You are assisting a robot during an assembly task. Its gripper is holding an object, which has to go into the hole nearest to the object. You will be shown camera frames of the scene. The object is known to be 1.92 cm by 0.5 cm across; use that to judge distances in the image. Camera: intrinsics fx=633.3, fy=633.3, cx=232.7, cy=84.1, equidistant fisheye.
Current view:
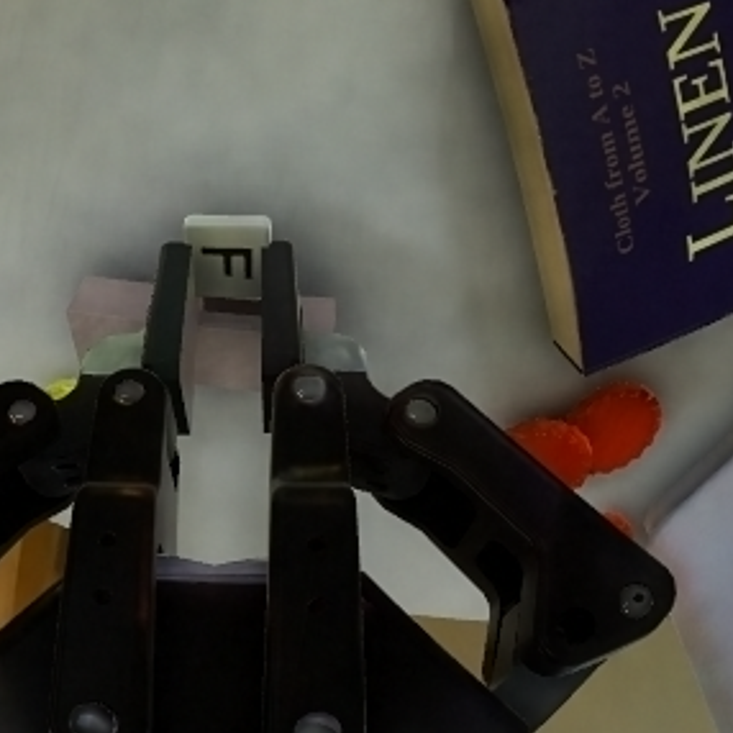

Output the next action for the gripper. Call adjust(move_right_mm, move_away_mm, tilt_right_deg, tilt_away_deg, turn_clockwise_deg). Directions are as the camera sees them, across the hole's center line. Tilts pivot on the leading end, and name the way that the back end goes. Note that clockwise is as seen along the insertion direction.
adjust(2.4, 5.9, -1, -8, 4)
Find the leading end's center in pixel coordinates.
[229, 294]
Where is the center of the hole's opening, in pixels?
[239, 306]
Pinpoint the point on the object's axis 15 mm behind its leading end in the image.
[227, 236]
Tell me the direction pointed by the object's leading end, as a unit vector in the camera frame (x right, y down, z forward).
[0.03, 0.97, 0.23]
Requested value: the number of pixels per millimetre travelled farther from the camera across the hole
2.7
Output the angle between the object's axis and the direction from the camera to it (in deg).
58°
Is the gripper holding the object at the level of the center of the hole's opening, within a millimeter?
No
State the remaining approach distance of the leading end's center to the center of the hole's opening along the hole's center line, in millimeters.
9.4 mm
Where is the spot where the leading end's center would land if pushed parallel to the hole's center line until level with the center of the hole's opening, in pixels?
[230, 323]
